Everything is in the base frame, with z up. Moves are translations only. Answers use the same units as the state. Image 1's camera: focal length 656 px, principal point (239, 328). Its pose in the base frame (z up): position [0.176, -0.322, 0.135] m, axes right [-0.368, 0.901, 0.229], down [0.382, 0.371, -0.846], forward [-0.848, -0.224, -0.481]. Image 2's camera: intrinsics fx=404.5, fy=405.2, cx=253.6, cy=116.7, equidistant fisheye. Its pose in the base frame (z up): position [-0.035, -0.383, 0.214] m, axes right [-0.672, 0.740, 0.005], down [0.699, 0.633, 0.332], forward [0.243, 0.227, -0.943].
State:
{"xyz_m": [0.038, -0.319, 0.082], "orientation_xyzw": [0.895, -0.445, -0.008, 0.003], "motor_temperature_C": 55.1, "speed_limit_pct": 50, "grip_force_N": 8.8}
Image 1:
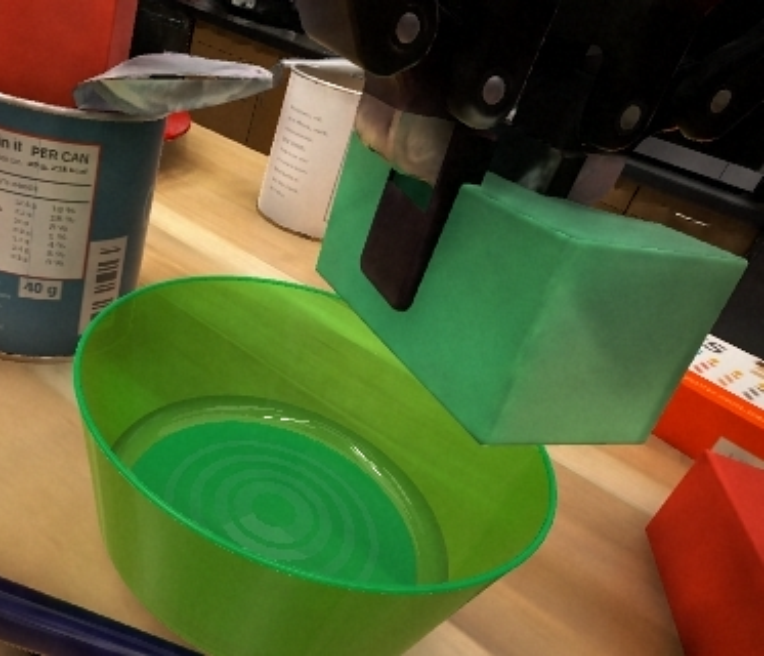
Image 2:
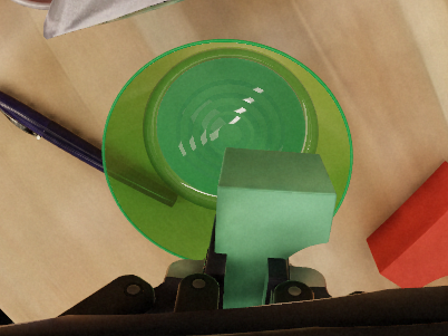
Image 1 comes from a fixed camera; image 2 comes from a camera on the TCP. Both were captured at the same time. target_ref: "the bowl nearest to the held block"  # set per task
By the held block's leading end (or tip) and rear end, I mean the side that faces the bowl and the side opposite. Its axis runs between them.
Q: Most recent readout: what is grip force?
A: 8.8 N

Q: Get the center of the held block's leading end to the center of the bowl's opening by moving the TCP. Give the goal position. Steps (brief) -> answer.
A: Now at [0.038, -0.319, 0.082]
Move by [-0.001, -0.025, -0.025]
x: 0.038 - 0.001 = 0.037
y: -0.319 - 0.025 = -0.344
z: 0.082 - 0.025 = 0.057
Final answer: [0.037, -0.344, 0.057]

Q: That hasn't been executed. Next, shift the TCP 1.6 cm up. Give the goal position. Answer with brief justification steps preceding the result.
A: Now at [0.038, -0.319, 0.082]
Move by [0.000, 0.000, 0.016]
x: 0.038 + 0.000 = 0.038
y: -0.319 + 0.000 = -0.319
z: 0.082 + 0.016 = 0.098
Final answer: [0.038, -0.319, 0.098]
